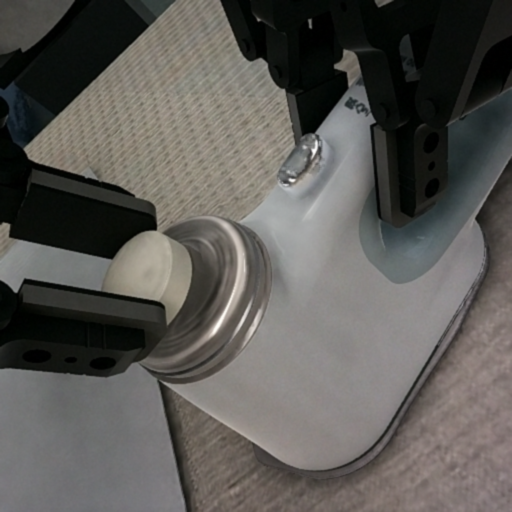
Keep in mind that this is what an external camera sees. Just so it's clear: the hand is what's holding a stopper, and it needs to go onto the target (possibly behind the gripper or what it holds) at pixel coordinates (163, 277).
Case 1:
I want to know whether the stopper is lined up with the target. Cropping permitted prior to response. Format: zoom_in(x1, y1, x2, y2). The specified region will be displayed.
zoom_in(60, 230, 240, 410)
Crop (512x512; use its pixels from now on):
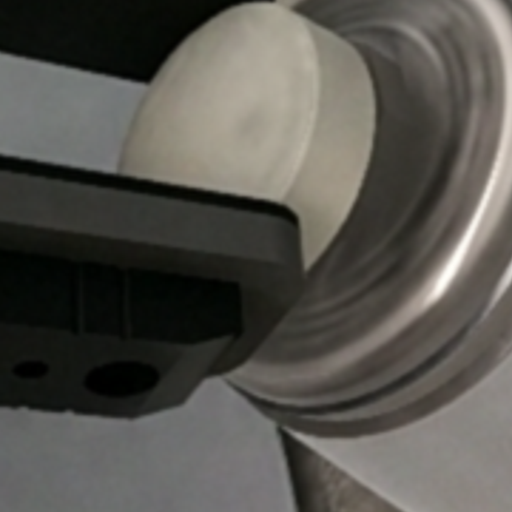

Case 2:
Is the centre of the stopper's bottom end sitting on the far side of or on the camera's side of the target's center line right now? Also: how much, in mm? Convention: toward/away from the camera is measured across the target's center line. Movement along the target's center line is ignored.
Camera's side, 4.3 mm

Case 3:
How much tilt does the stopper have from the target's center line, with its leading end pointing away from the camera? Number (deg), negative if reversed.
-3

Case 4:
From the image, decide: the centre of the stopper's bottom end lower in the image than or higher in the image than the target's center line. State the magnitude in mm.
Lower, 4.1 mm

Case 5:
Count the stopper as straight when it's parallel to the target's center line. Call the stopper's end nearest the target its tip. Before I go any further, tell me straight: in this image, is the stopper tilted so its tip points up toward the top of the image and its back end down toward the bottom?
Yes

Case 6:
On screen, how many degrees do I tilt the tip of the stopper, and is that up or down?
4°, down
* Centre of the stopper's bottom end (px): (269, 165)
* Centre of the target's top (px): (294, 134)
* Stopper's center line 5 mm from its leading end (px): (232, 148)
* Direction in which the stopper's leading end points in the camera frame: [0.63, 0.38, 0.68]
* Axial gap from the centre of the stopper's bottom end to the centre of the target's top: 4.2 mm
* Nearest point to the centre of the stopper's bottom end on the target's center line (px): (267, 118)
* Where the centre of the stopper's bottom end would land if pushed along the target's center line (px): (296, 181)
